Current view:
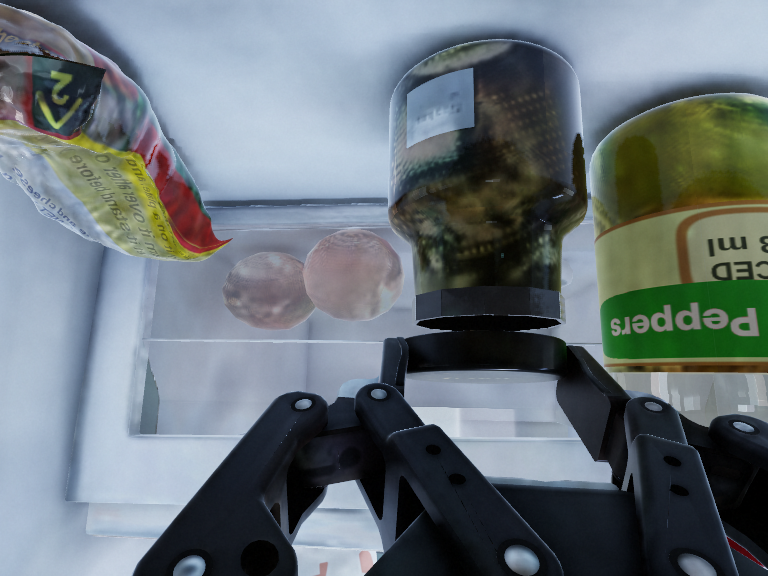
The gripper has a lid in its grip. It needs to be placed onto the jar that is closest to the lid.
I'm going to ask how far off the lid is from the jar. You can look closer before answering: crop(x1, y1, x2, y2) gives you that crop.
crop(320, 256, 640, 576)
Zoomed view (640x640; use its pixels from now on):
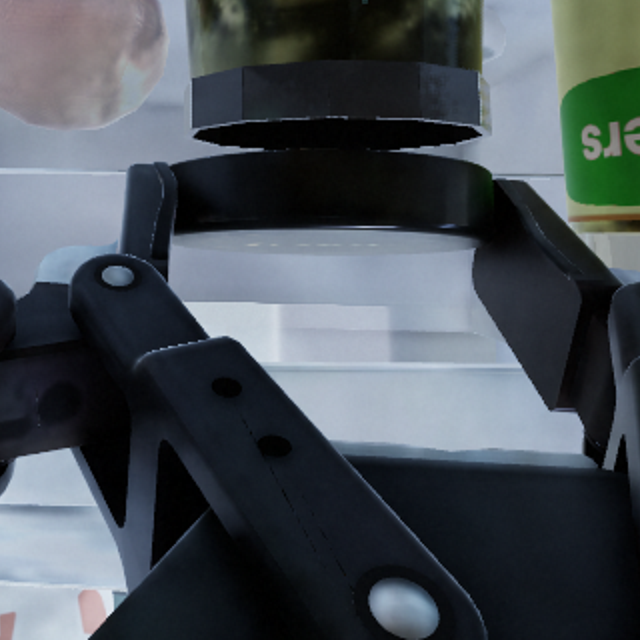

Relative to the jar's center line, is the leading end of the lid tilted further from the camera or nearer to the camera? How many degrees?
Further, 4°

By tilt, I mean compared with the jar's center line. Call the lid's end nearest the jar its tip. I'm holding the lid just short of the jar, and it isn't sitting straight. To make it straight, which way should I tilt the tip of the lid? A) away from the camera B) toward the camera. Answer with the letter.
B

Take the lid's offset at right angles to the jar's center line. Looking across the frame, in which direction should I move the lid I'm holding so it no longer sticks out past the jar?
To the right.

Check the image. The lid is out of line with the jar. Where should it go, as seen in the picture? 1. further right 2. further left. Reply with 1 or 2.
1

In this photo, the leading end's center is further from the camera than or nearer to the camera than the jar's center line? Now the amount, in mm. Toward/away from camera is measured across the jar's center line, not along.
Can't tell exactly from this view: probably between 1.0 mm nearer and 13.0 mm further. I'd look again from closer, or from another side.

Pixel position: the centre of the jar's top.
(332, 137)

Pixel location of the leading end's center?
(317, 177)

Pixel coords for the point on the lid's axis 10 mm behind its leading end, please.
(319, 233)

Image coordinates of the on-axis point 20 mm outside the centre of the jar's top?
(335, 253)

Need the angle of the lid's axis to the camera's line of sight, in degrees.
81°

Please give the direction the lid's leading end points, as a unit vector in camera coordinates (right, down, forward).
[0.03, -0.96, 0.27]

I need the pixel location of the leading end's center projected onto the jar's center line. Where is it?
(333, 174)

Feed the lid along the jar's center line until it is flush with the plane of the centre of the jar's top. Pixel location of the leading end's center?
(316, 140)
